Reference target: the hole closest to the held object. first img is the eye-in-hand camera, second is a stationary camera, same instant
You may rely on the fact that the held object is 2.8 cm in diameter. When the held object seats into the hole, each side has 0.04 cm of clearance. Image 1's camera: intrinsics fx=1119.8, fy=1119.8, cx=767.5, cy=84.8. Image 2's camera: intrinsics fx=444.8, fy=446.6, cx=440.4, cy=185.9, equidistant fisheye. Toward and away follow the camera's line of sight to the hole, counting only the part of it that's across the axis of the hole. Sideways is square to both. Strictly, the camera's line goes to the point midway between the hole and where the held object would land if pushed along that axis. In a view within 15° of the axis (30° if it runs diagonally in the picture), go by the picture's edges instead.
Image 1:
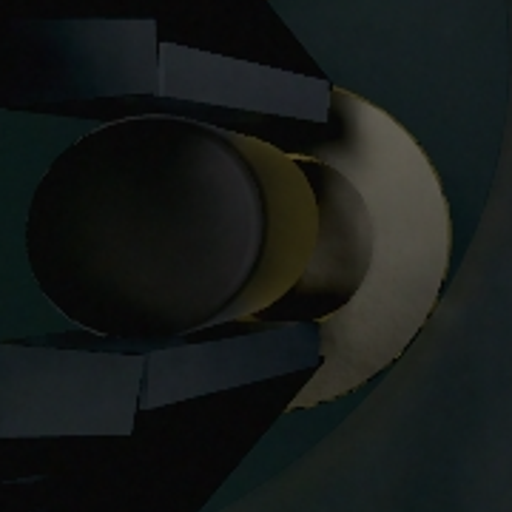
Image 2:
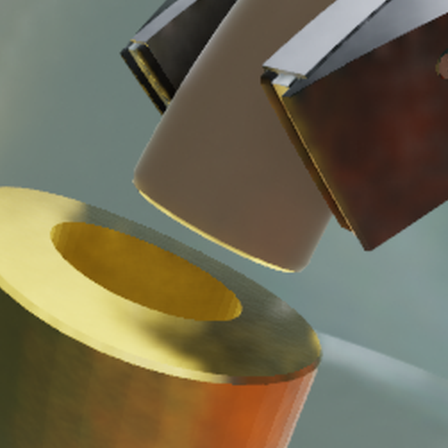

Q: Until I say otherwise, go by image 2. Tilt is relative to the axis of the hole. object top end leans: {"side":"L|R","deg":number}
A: {"side":"R","deg":4}

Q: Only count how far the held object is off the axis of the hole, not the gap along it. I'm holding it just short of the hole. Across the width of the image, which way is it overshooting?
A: To the right.

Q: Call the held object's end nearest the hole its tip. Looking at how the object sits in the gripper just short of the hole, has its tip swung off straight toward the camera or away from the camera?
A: Its tip has swung 3° toward the camera.

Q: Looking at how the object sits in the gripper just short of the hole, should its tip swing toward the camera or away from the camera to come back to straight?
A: Its tip should swing 3° away from the camera.

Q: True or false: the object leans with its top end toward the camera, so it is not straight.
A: False

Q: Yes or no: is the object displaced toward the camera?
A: No
